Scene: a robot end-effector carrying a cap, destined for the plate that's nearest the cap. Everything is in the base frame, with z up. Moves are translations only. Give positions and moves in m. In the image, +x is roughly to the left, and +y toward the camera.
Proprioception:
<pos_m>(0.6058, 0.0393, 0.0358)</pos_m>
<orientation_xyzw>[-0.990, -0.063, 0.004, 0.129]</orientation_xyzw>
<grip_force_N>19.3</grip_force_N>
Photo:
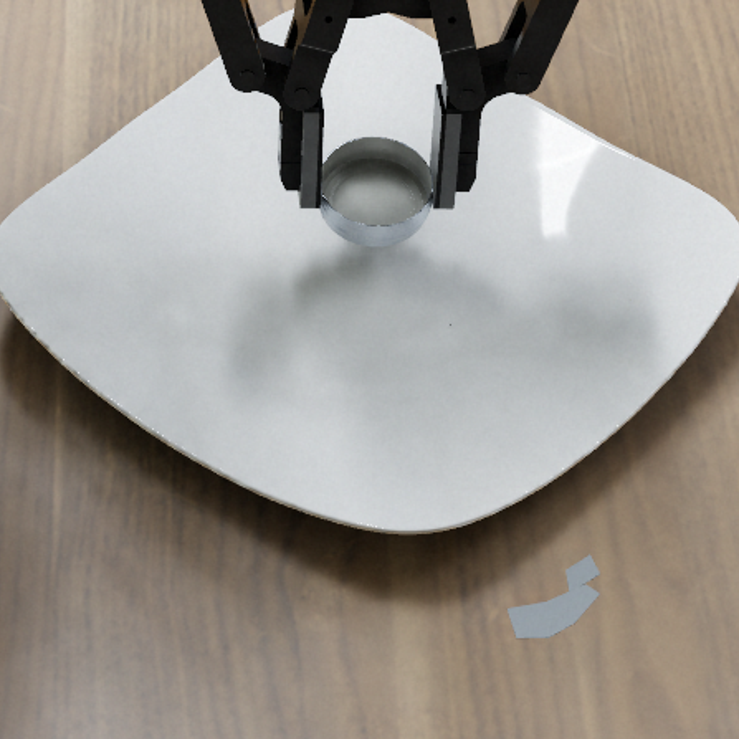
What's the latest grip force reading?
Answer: 19.3 N

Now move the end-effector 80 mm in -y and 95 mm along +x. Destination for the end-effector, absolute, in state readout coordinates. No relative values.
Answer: (0.7008, -0.0407, 0.0358)
